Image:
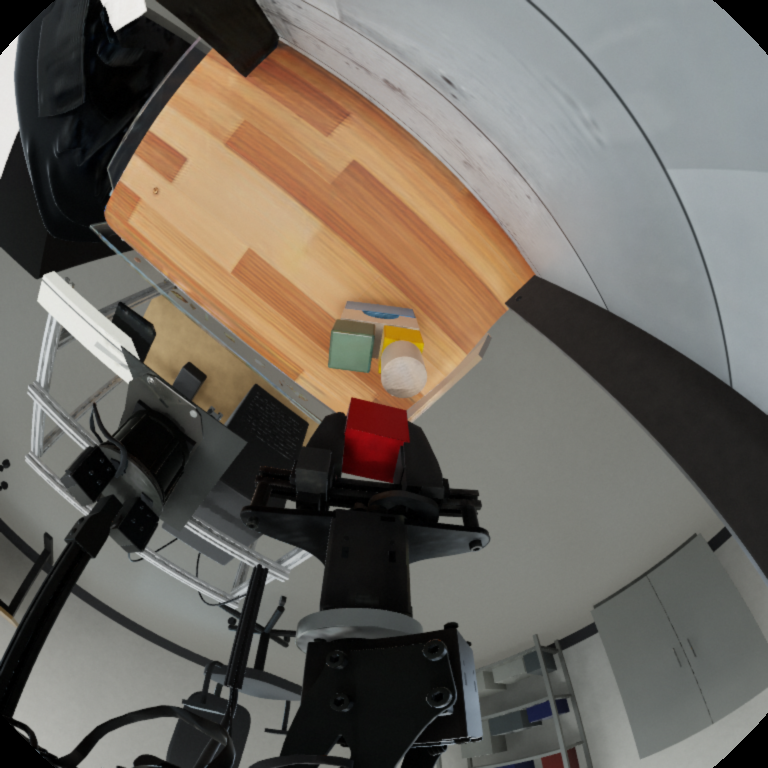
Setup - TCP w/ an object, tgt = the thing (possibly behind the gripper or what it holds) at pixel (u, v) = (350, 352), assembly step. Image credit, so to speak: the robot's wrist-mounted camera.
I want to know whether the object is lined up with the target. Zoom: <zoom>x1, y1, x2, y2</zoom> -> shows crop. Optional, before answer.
<zoom>280, 290, 480, 490</zoom>
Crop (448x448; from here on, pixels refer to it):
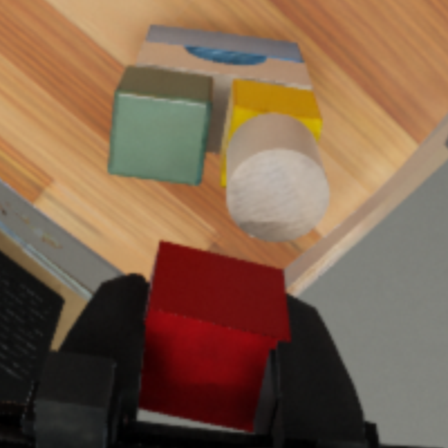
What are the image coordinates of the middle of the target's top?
(158, 140)
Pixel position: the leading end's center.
(207, 301)
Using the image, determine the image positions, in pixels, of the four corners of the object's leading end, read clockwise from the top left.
(159, 239), (283, 269), (250, 358), (135, 332)
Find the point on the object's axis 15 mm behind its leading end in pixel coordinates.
(205, 337)
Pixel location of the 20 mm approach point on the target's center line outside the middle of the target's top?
(152, 166)
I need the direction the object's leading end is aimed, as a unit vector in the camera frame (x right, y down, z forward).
[0.00, -0.46, 0.89]
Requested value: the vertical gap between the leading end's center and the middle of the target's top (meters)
0.0617
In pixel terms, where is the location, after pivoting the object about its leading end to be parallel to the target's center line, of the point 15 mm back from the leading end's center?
(206, 337)
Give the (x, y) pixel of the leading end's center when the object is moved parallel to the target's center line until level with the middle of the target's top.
(211, 193)
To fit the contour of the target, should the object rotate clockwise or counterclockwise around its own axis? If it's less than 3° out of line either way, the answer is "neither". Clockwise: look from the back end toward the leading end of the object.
Counterclockwise
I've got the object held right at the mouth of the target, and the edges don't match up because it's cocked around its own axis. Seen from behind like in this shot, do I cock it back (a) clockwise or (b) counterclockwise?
b
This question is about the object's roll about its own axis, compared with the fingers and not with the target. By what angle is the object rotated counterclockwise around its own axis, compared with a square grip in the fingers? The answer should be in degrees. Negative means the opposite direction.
-7
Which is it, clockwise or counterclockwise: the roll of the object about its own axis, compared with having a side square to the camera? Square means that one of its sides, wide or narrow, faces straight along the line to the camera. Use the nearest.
Clockwise
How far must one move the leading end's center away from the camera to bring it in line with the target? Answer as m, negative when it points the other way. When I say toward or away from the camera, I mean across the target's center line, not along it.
-0.0160
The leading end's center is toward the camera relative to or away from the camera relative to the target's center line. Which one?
Away
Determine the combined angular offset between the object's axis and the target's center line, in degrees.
1
